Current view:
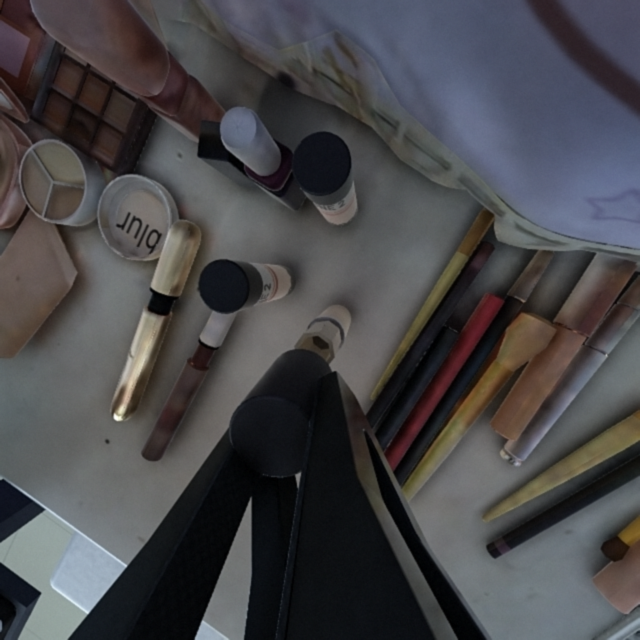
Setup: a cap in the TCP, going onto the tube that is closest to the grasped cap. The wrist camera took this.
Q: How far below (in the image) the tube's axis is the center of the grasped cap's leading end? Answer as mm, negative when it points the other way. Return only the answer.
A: 3.6
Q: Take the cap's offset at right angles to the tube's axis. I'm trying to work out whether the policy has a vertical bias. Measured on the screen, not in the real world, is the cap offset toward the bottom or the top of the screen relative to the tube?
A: Bottom
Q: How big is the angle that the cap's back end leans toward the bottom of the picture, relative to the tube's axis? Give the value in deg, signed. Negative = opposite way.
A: 5
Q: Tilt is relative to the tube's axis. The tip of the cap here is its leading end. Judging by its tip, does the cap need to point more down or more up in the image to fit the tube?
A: down
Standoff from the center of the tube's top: 17.1 mm
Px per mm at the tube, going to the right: 2.9
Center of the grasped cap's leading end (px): (301, 378)
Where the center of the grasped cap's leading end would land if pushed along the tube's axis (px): (312, 361)
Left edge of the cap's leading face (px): (270, 377)
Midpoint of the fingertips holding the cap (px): (301, 402)
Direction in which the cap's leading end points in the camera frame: [0.15, -0.23, 0.96]
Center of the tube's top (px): (314, 351)
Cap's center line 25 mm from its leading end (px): (277, 427)
